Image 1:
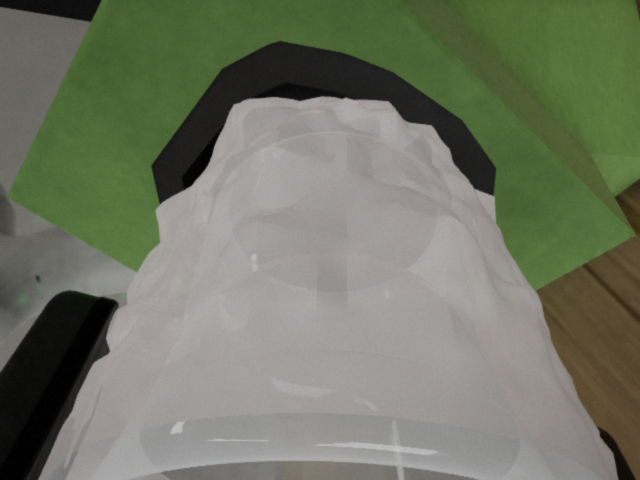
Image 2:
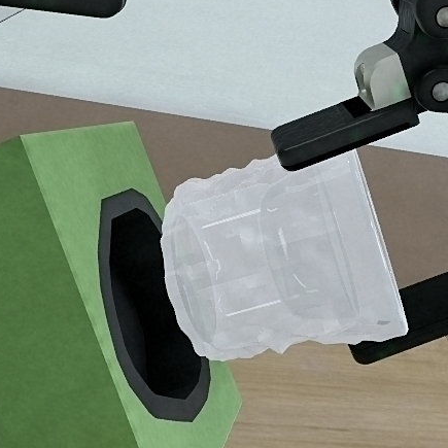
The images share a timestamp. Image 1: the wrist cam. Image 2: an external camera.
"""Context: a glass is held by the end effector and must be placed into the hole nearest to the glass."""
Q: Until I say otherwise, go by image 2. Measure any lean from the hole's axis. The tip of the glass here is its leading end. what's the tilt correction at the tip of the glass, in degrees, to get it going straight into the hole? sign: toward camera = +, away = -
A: -2°

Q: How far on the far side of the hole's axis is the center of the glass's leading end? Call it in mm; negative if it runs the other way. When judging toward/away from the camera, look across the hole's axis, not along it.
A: 7.8

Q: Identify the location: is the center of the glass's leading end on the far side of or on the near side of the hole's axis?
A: Far side
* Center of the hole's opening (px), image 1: [310, 225]
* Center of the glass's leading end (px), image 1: [318, 222]
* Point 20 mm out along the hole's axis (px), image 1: [296, 294]
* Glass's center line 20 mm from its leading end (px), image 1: [313, 306]
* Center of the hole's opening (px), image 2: [156, 302]
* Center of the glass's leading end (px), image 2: [189, 273]
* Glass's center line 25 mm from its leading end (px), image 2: [271, 251]
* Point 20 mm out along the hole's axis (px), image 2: [220, 279]
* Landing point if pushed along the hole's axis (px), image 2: [159, 284]
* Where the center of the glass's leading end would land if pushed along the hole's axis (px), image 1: [324, 193]
